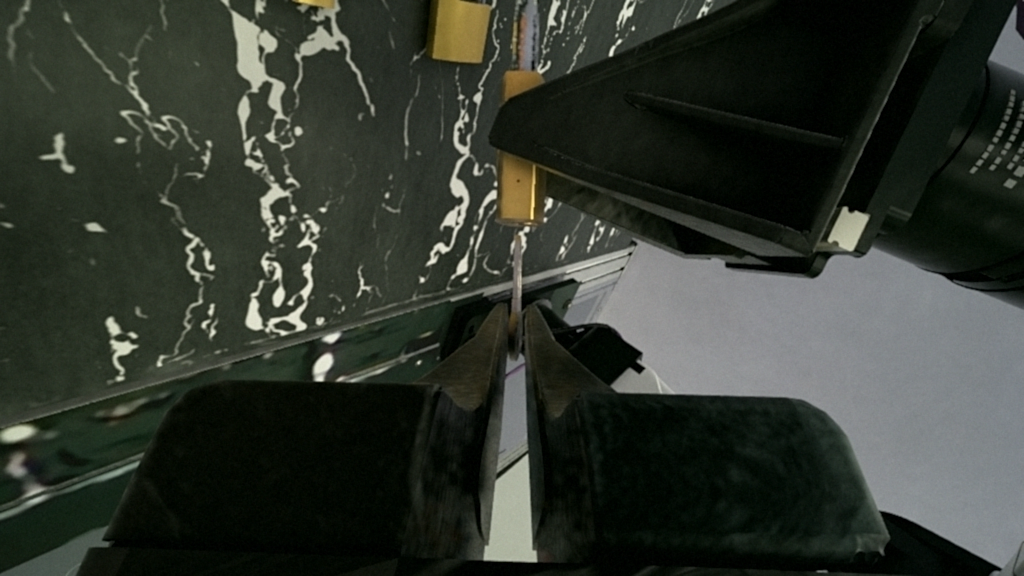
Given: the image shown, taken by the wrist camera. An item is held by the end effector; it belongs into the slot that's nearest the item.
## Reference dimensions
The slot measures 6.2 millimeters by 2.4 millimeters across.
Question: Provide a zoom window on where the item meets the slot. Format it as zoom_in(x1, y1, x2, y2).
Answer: zoom_in(420, 200, 570, 350)
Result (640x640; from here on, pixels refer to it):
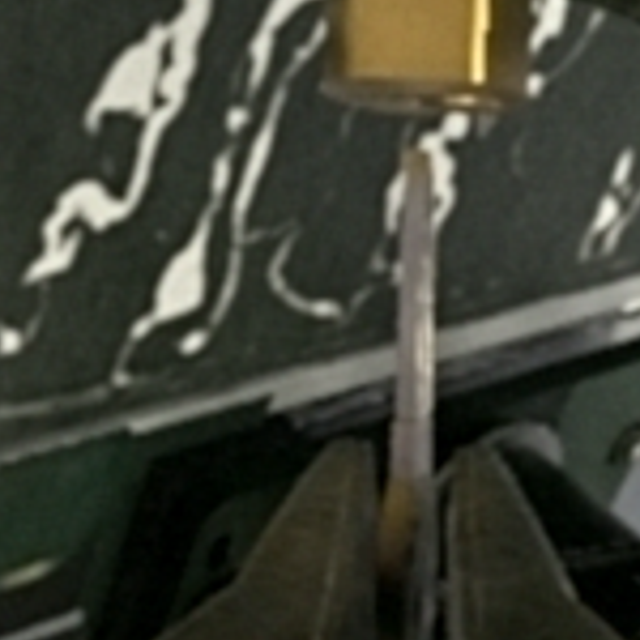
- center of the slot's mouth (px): (427, 103)
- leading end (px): (419, 149)
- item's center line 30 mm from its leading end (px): (408, 536)
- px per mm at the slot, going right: 13.0
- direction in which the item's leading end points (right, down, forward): [0.03, -1.00, -0.06]
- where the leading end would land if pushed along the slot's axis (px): (421, 102)
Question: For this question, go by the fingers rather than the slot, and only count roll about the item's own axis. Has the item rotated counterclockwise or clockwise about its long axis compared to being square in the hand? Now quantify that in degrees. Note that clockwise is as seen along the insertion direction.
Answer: Unclear from this view: probably between 15° clockwise and 15° counterclockwise. A closer look or another angle would help.
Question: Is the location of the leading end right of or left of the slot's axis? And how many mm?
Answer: left, 0.5 mm
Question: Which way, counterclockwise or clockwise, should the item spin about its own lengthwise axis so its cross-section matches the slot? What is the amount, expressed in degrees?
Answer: Hard to tell from this view: somewhere between 18° clockwise and 11° counterclockwise. A closer look or another angle would help.
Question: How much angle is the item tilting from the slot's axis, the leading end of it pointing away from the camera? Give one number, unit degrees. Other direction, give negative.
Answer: 2
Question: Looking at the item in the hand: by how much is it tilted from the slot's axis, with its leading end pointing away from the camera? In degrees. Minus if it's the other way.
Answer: 2
